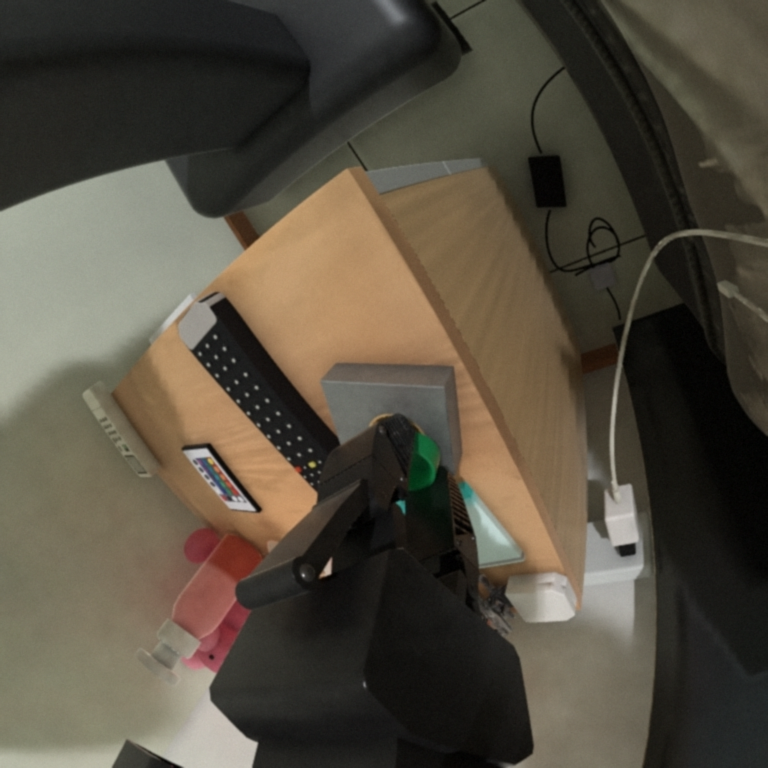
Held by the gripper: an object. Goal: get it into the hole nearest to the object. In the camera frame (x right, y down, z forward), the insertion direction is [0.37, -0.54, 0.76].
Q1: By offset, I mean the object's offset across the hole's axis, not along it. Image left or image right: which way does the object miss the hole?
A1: Image right

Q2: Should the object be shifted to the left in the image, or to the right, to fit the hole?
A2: It should be shifted to the left.

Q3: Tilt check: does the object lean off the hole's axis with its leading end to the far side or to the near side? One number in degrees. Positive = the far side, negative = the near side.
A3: 5.2

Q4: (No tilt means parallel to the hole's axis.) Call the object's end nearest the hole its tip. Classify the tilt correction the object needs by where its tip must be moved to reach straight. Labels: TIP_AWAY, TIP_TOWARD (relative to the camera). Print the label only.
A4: TIP_TOWARD

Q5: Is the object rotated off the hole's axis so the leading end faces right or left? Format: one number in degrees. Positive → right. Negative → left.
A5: -3.9
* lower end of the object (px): (413, 451)
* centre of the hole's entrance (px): (397, 439)
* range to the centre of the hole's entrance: 21.6 cm
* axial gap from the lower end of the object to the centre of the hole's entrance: 0.47 cm
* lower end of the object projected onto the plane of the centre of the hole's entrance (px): (415, 445)
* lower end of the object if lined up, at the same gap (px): (394, 444)
